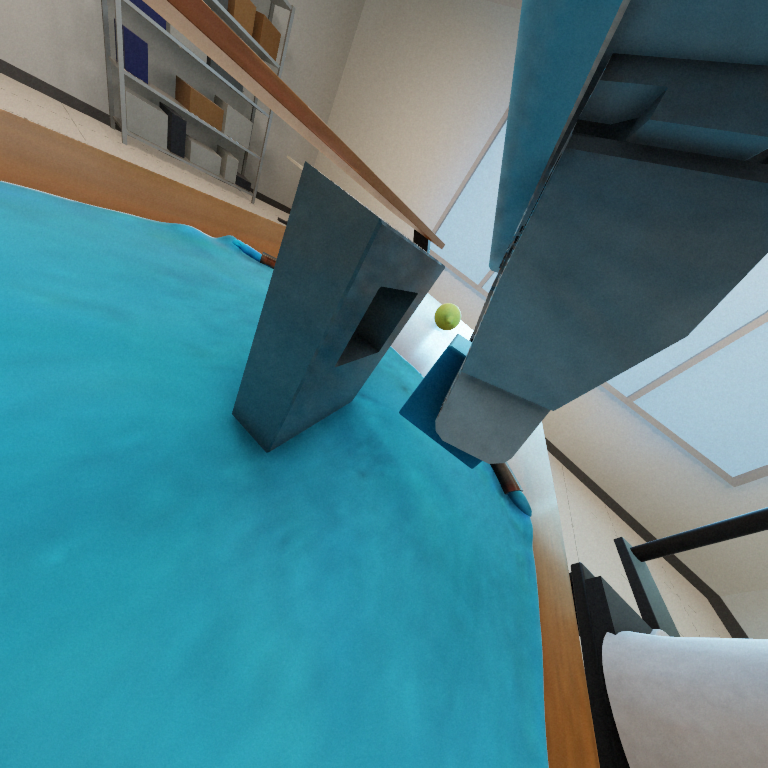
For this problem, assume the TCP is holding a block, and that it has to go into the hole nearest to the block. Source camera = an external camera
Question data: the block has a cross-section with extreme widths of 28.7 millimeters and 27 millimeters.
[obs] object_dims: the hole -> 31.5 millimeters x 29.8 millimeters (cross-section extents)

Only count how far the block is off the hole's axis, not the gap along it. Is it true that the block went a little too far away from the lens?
Yes
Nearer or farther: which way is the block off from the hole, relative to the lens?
Farther
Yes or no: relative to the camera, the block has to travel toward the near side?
Yes
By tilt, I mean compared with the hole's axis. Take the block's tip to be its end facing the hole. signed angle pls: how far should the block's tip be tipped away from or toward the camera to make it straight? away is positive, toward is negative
+3°
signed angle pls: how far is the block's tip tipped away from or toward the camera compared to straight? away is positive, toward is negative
-3°
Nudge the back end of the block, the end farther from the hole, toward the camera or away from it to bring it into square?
Toward the camera
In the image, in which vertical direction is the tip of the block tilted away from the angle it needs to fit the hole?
Down
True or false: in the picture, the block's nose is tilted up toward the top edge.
False
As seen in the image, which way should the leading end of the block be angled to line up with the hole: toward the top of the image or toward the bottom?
top
